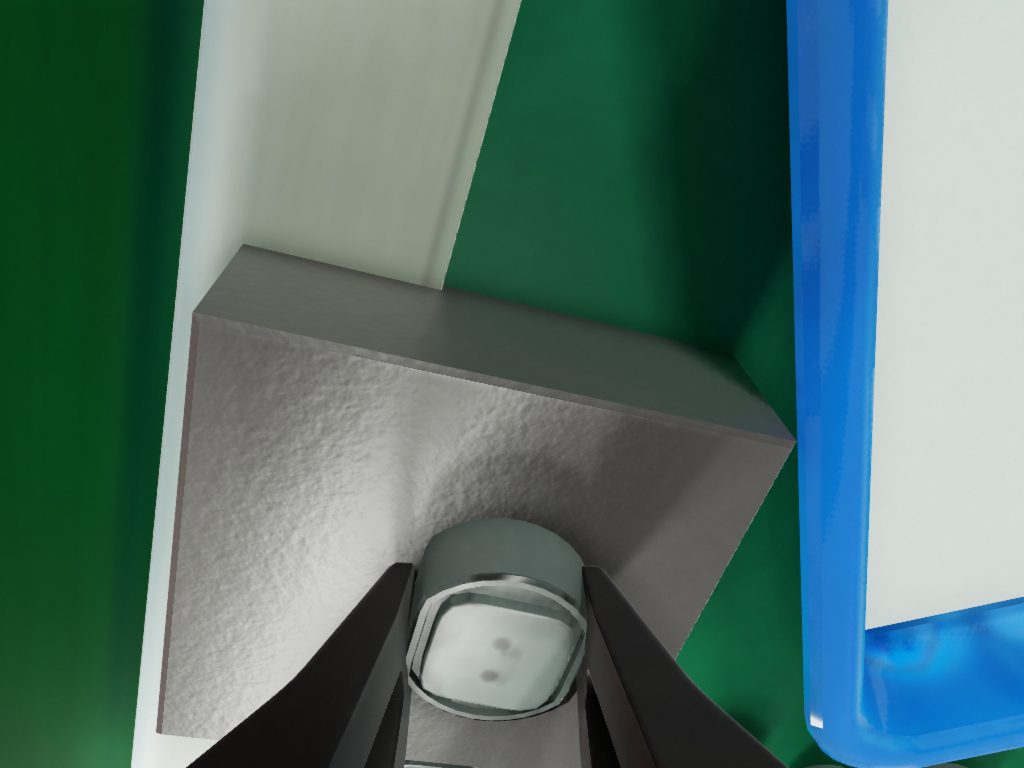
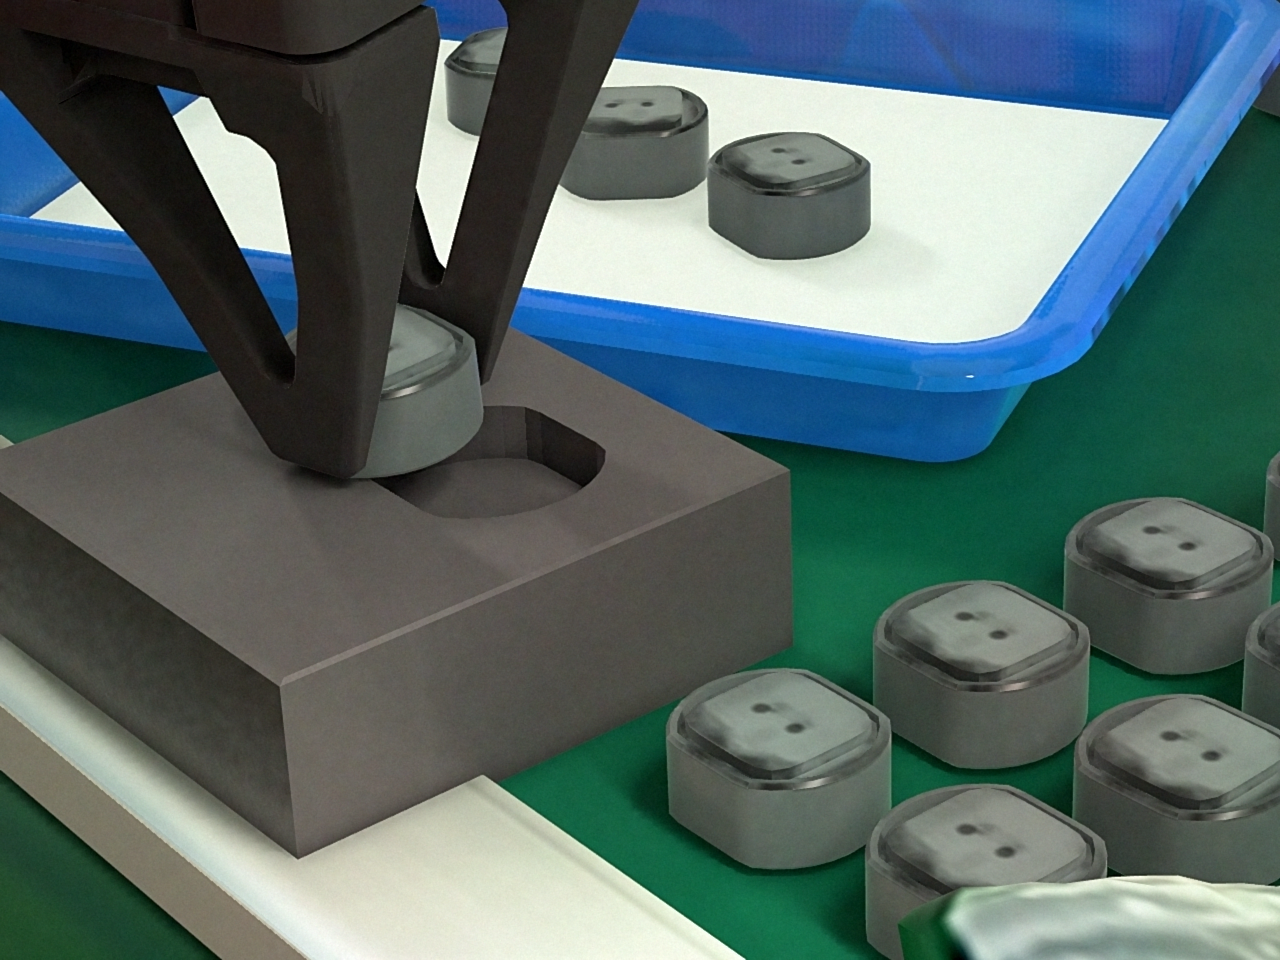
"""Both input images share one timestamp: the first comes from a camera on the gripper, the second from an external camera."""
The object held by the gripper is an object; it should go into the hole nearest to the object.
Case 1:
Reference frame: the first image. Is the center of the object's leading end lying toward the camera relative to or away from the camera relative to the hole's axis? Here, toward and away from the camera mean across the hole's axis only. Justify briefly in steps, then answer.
The first image: leading end at [496, 586], hole at [504, 656]
The second image: leading end at [383, 430], hole at [483, 460]
Let g be the gap along the axis, d the offset away from the first image's camera, and s the offset to the right in the first image
s ≈ -0.4 mm
In the first image it looks -10.0 mm out along the axis: 0.76 g + 0.64 d = -10.0
In the second image it looks 4.9 mm out along the axis: 0.89 g - 0.27 d + 0.37 s = 4.9
Solving: g = 0.7 mm, d = -16.4 mm
So: Toward
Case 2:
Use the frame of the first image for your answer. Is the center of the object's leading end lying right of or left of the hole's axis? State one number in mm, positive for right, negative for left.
-0.4
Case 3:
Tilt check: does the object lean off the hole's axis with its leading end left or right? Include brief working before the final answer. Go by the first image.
Leading end at [496, 586]
10 mm back along its center line: [495, 638]
If it were straight, that would be at [500, 638]
The difference has a component of 4.6 px left
At about 7.19 px/mm, that's 4.6 / 7.19 = 0.6 mm
Its back end leans asin(0.6 / 10) = 3° that way, so its leading end points right
So: Right
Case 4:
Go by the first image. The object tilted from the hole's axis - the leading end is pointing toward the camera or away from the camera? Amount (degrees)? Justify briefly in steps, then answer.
If it were straight, the object would be seen about 45° from end-on
It's seen about 44° from end-on
Its back end leans 45 - 44 = 1° toward the camera, so its leading end points away from the camera
So: 1° away
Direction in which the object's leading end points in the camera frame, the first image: [-0.01, -0.48, 0.88]
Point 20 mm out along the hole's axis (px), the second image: [474, 325]
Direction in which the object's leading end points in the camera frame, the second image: [0.09, 0.86, 0.50]
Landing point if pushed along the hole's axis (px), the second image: [383, 435]
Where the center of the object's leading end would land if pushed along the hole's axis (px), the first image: [496, 582]
